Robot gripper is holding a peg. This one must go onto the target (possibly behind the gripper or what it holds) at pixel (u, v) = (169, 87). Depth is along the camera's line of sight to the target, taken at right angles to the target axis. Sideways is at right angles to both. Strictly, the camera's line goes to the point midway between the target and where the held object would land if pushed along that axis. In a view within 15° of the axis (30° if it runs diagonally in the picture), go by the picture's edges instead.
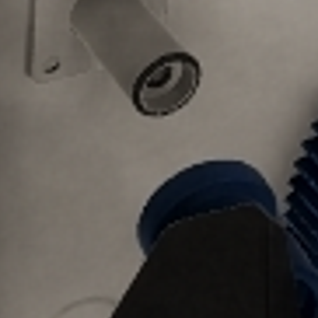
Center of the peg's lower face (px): [201, 210]
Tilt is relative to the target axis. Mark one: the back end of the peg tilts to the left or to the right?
left
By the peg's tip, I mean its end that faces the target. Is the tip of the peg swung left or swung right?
It's swung right.
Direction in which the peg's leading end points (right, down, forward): [-0.27, -0.52, 0.81]
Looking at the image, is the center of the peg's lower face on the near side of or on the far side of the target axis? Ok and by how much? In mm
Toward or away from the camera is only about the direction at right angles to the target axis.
Far side, 1.8 mm
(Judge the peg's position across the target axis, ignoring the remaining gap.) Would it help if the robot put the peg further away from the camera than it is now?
No
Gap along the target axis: 13.7 mm
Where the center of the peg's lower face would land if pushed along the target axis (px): [136, 129]
